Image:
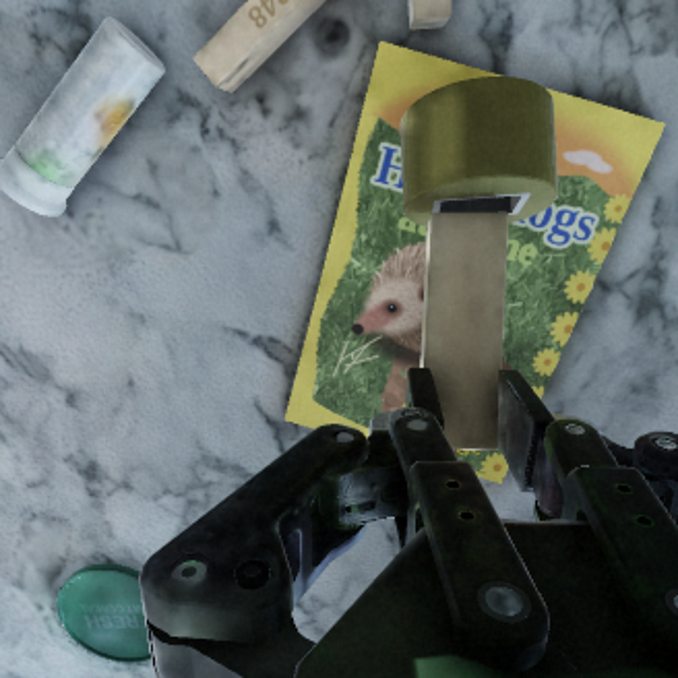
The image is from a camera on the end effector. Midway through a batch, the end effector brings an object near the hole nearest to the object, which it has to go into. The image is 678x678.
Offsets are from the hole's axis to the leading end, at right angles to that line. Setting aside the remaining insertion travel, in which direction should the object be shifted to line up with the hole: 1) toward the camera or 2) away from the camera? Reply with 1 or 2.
2

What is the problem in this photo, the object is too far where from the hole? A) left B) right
A

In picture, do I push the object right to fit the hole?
Yes

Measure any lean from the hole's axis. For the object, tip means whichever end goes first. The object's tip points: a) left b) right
b
